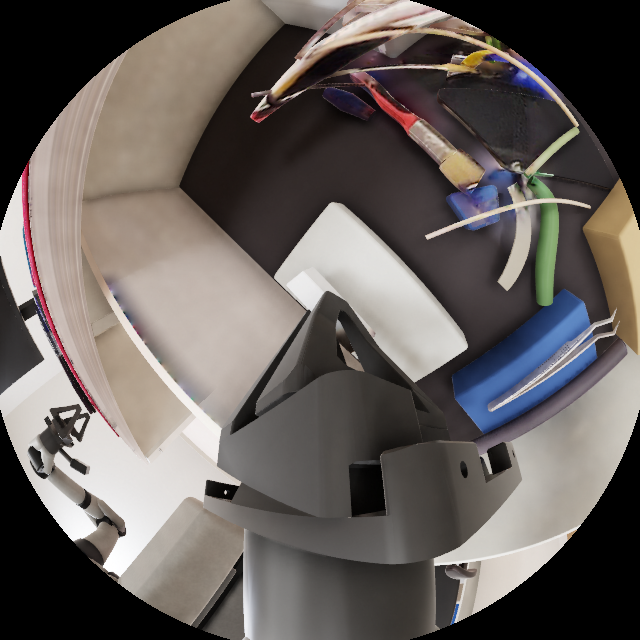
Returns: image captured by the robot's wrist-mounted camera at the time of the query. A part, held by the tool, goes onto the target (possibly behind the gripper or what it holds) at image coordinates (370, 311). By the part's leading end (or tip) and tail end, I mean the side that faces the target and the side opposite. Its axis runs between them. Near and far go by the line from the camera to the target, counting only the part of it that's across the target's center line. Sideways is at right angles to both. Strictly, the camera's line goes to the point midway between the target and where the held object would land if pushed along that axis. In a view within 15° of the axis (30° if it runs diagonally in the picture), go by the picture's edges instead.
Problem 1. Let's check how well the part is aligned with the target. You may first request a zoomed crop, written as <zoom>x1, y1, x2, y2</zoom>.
<zoom>150, 60, 540, 450</zoom>
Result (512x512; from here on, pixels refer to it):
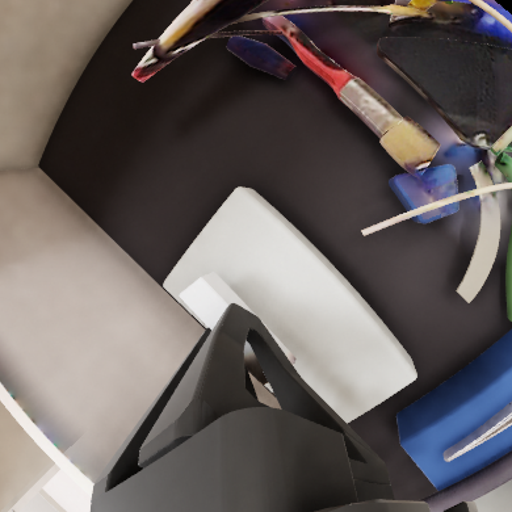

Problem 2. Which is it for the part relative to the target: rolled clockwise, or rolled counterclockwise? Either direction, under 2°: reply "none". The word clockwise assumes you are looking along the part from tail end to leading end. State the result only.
none

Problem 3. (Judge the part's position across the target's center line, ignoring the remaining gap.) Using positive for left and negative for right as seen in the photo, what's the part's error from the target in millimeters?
+20 mm

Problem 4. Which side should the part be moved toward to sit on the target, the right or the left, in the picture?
right
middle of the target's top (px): (288, 329)
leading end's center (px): (244, 322)
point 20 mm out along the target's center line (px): (281, 347)
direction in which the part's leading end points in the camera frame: [0.41, -0.36, 0.84]
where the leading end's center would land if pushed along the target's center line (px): (255, 308)
